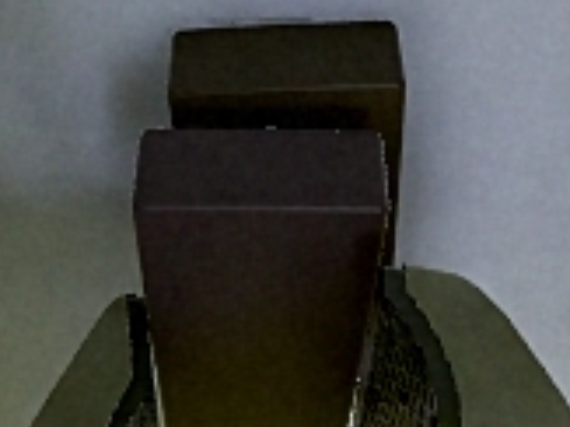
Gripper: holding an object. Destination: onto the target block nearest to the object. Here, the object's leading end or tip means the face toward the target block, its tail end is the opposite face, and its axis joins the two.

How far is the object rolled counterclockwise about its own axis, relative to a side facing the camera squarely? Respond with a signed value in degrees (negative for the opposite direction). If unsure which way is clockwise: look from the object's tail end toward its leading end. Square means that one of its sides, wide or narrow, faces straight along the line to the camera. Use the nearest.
-1
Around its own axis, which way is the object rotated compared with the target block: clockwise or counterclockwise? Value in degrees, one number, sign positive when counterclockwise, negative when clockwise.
-4
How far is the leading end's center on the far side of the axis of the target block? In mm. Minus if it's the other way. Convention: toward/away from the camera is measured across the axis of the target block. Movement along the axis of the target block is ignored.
1.8
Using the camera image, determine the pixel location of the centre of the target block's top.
(294, 241)
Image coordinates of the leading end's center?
(258, 271)
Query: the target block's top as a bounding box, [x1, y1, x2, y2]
[161, 80, 410, 357]
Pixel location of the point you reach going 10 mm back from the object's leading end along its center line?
(258, 331)
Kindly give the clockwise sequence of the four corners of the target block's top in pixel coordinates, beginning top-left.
(161, 91), (410, 80), (389, 351), (211, 357)
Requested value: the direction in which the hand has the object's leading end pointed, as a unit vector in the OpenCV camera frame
[0.00, -0.86, 0.51]
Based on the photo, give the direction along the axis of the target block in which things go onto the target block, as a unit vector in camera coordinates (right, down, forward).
[0.00, -0.85, 0.53]
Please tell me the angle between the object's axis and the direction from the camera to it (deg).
54°
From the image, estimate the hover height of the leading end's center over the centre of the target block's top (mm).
4.1 mm
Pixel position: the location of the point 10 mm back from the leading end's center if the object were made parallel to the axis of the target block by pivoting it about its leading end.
(258, 330)
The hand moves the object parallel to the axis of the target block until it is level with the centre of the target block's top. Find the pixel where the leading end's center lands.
(257, 249)
